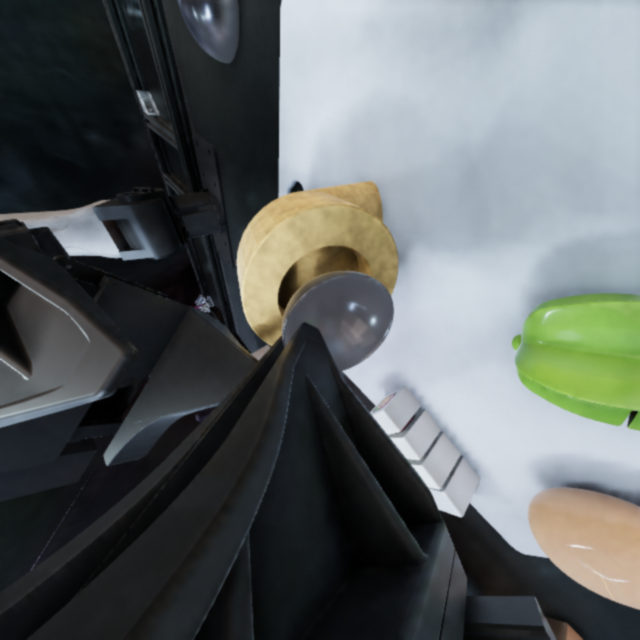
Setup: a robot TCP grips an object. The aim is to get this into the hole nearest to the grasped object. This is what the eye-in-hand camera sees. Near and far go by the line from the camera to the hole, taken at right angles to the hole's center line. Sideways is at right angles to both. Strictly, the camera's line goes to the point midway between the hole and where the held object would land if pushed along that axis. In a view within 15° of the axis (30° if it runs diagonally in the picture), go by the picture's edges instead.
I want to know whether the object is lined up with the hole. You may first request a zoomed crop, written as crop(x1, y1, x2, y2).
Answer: crop(220, 190, 390, 360)
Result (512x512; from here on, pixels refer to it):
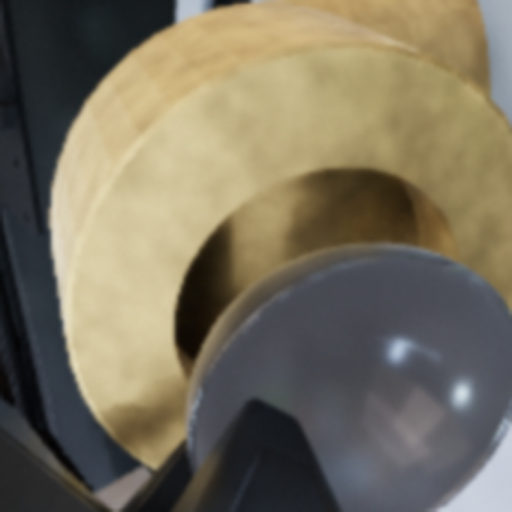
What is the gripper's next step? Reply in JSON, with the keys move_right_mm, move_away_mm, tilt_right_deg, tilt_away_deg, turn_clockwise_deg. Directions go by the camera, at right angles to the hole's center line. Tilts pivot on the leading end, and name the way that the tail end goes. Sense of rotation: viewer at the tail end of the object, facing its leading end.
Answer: {"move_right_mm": 4.6, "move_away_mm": -1.8, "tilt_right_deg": 0, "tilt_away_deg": 5, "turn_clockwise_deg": 0}
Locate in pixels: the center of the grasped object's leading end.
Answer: (309, 339)
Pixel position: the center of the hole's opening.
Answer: (325, 315)
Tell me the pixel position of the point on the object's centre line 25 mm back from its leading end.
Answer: (363, 418)
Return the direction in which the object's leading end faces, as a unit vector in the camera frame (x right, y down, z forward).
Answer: [-0.31, -0.53, 0.79]
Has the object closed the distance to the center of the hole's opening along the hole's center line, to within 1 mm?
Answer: yes
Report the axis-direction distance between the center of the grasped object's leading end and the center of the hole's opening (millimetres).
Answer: 1 mm
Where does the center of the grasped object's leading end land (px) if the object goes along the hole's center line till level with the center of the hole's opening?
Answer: (308, 337)
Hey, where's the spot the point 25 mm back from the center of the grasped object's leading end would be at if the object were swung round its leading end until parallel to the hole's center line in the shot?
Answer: (368, 428)
